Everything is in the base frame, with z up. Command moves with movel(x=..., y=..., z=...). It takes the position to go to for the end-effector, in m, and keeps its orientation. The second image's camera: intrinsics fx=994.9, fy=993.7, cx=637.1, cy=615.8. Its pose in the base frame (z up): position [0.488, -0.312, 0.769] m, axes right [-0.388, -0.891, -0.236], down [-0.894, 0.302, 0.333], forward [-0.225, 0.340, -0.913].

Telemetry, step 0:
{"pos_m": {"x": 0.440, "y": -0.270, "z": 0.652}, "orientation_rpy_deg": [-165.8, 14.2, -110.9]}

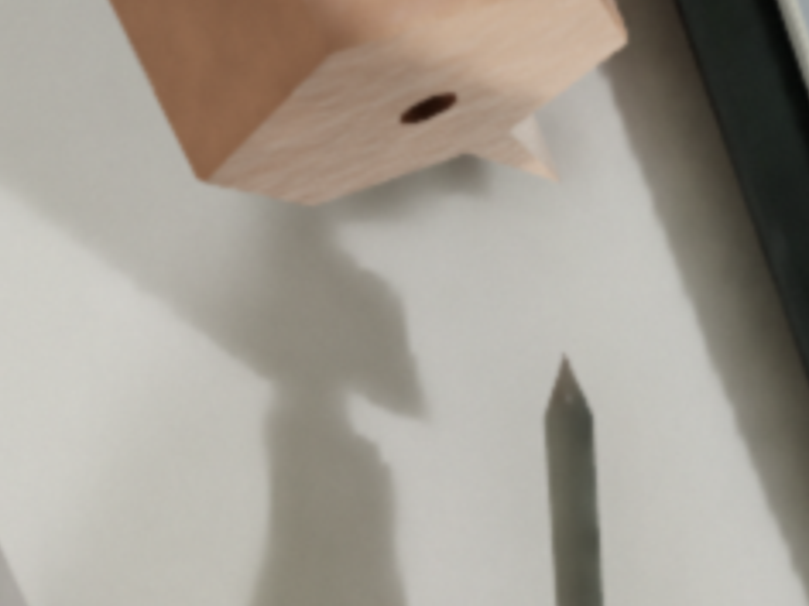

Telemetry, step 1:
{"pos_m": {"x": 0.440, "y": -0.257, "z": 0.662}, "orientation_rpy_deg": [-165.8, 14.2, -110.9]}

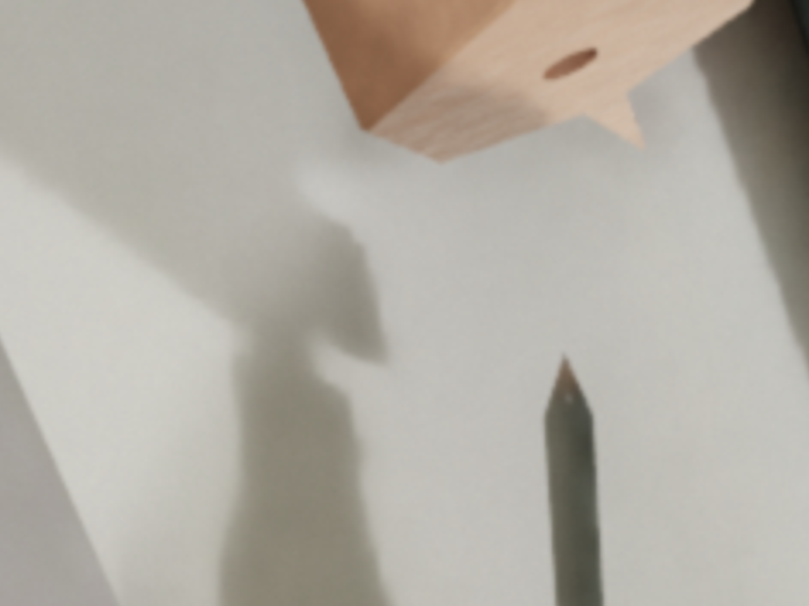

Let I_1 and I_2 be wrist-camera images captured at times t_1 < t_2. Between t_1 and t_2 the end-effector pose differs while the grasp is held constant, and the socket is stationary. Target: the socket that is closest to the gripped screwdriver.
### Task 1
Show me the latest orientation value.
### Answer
[-165.8, 14.2, -110.9]

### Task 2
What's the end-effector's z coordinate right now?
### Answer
0.662

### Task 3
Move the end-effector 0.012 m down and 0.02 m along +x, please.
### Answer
movel(x=0.460, y=-0.257, z=0.650)

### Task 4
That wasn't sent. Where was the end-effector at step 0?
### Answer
{"x": 0.440, "y": -0.270, "z": 0.652}
